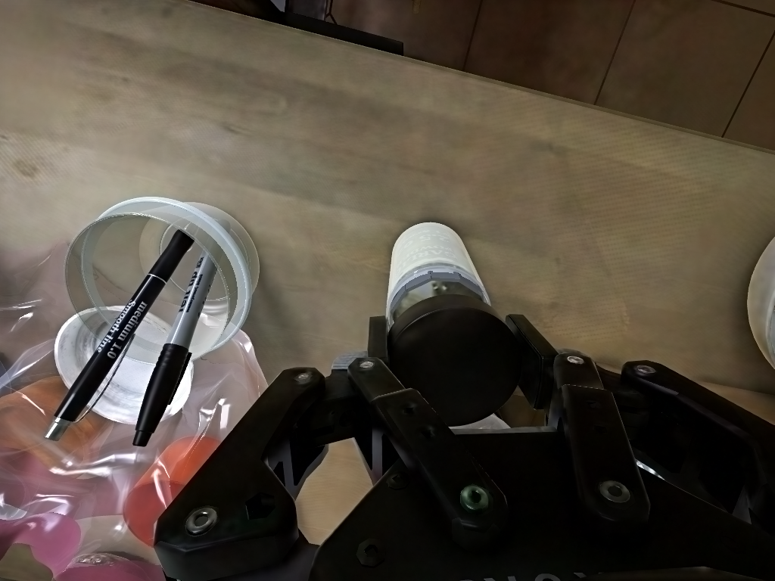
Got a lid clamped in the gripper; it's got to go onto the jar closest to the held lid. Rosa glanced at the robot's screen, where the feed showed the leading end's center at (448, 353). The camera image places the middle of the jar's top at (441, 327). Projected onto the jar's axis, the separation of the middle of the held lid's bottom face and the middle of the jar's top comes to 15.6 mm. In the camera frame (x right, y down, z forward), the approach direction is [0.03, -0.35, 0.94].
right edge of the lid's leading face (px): (512, 337)
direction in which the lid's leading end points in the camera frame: [-0.04, -0.34, 0.94]
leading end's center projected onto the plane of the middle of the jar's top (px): (444, 335)

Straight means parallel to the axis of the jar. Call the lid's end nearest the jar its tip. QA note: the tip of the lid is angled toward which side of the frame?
Left

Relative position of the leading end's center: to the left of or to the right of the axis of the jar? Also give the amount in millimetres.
0 mm

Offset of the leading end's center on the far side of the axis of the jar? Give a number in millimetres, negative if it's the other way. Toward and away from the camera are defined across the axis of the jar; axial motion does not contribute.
+4
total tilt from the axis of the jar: 4°
